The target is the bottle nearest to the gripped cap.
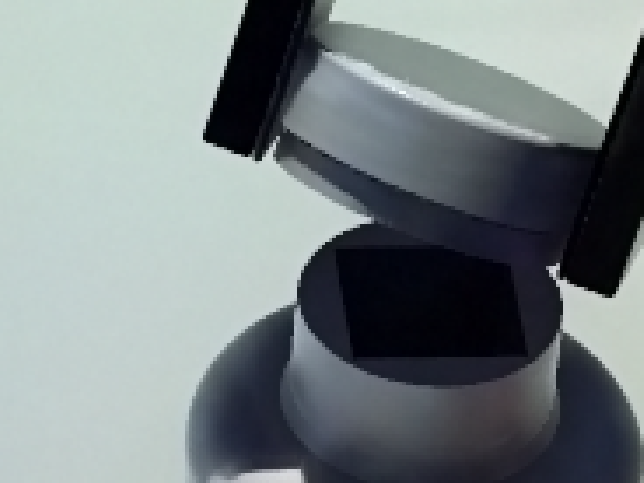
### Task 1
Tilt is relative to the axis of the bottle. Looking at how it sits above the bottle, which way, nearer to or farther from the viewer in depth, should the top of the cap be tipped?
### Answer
Toward the viewer
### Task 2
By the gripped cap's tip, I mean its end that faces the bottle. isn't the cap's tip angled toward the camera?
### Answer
yes
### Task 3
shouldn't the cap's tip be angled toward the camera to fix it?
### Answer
no
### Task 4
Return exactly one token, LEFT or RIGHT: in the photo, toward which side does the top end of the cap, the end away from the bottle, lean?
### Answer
RIGHT
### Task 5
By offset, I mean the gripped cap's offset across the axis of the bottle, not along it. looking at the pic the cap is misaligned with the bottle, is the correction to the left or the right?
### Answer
to the right
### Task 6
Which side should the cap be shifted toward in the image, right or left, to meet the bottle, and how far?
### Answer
Right, 2.7 mm
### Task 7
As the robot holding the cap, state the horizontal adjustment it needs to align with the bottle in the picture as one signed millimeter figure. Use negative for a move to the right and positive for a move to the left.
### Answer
-2.7 mm
